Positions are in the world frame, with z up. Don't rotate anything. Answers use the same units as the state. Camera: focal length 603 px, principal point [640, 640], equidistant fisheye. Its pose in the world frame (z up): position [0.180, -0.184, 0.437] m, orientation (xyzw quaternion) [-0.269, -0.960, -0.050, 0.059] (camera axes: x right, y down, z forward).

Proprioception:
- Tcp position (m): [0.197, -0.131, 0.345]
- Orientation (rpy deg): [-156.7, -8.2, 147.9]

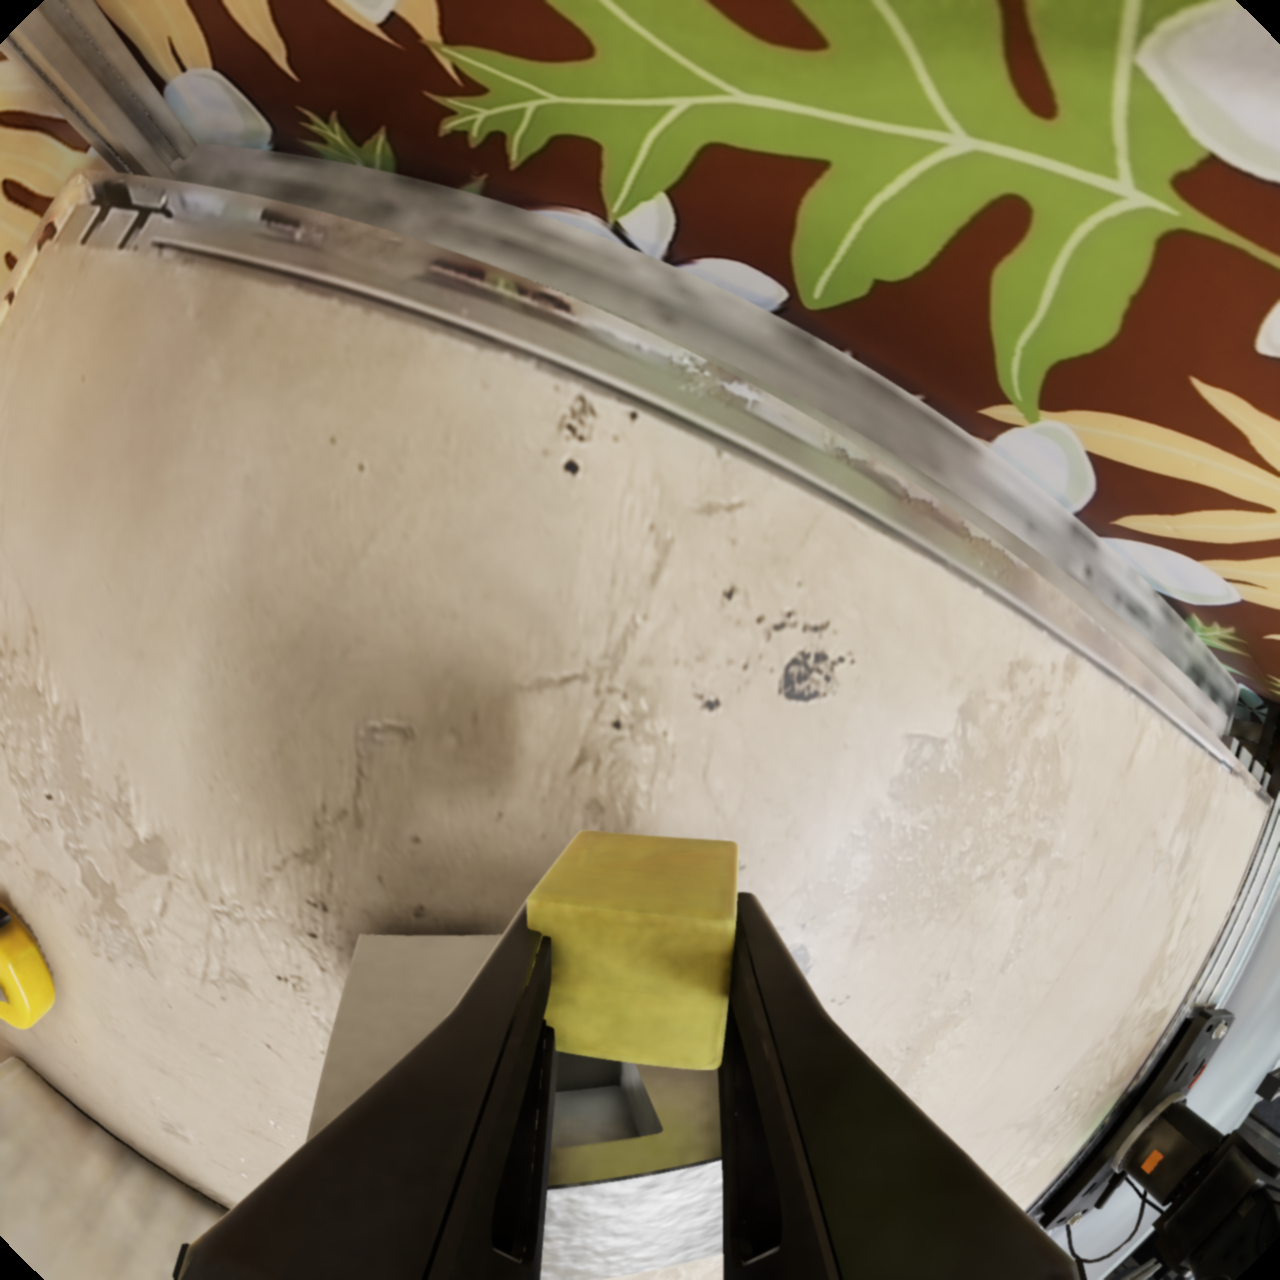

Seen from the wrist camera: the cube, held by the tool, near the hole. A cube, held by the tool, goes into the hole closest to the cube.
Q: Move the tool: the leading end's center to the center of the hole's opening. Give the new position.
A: [0.220, -0.122, 0.345]
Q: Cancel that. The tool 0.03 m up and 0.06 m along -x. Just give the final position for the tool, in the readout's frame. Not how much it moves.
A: [0.137, -0.131, 0.375]
